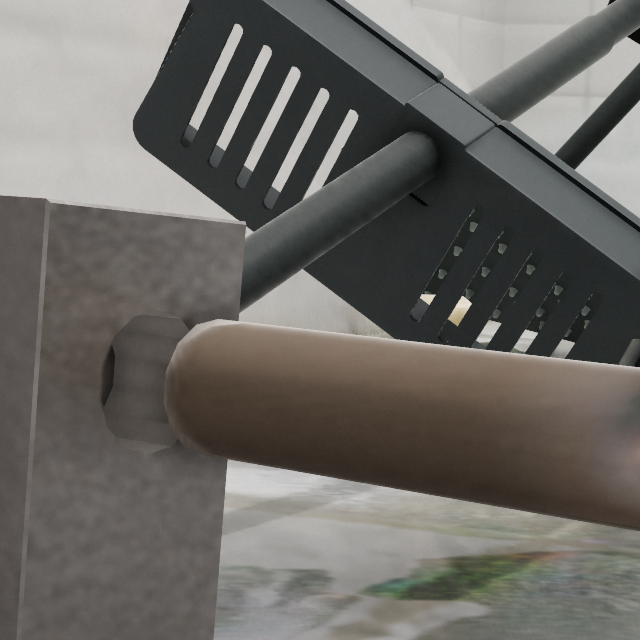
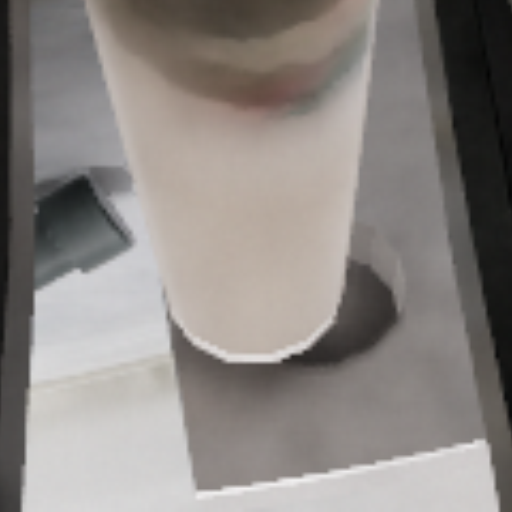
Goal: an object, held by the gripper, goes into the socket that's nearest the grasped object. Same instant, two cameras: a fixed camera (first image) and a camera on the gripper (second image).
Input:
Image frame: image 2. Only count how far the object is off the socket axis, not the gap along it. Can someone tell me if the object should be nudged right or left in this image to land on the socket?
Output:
It should be nudged right.
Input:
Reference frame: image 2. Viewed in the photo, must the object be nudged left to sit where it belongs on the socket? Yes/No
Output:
No
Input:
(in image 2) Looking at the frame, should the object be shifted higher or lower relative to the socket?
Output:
Higher
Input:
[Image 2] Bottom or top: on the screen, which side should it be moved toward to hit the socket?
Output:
top
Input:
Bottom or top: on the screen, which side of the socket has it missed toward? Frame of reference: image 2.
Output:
bottom
